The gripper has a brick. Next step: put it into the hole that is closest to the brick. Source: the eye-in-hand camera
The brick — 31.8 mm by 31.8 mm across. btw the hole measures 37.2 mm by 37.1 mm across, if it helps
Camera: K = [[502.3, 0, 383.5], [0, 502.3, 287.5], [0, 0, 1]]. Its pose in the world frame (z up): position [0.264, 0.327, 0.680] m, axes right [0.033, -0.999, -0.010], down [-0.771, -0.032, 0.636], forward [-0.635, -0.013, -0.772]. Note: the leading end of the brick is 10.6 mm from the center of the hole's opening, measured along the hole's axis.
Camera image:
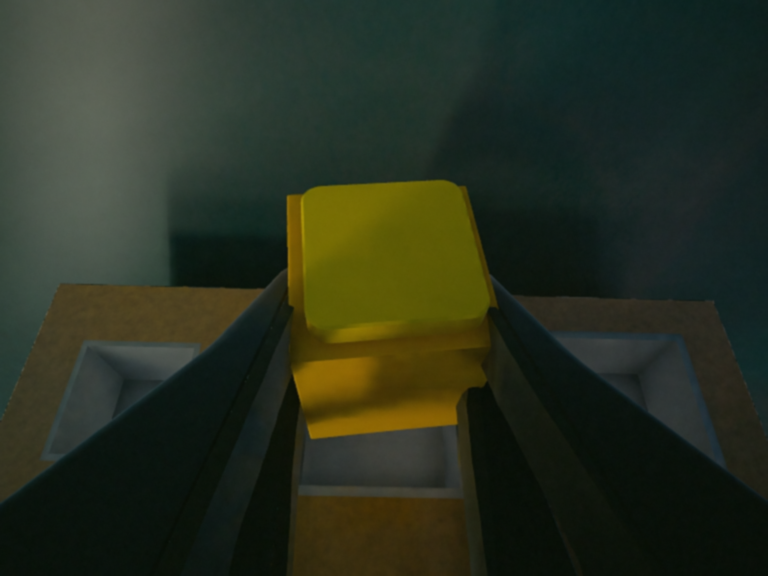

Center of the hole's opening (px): [376, 403]
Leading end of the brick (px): [379, 361]
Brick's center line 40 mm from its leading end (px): [389, 258]
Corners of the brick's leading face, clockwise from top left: [305, 305], [437, 295], [462, 424], [310, 439]
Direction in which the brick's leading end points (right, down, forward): [-0.05, 0.53, 0.85]
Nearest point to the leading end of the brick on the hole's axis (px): [376, 386]
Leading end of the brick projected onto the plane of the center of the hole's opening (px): [378, 379]
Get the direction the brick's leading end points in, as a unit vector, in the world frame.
[-0.95, 0.02, -0.32]
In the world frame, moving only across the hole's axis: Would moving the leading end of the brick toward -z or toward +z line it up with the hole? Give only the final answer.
+z
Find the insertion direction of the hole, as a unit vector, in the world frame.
[-0.95, 0.00, -0.31]
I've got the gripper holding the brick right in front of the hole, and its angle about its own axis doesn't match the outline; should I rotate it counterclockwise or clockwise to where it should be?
Rotate it 7° clockwise.
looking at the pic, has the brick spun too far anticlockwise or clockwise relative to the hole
anticlockwise
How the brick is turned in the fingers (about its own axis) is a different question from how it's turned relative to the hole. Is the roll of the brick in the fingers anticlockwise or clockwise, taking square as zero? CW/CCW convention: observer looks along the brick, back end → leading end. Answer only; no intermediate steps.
Anticlockwise
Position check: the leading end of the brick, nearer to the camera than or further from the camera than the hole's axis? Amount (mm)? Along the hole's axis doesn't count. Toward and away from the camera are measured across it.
Further, 6.1 mm
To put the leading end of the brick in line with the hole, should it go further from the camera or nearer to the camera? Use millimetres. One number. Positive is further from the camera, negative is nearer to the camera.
-6.1
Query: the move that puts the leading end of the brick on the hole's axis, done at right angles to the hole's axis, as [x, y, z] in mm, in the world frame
[-1.9, 0.4, 5.8]
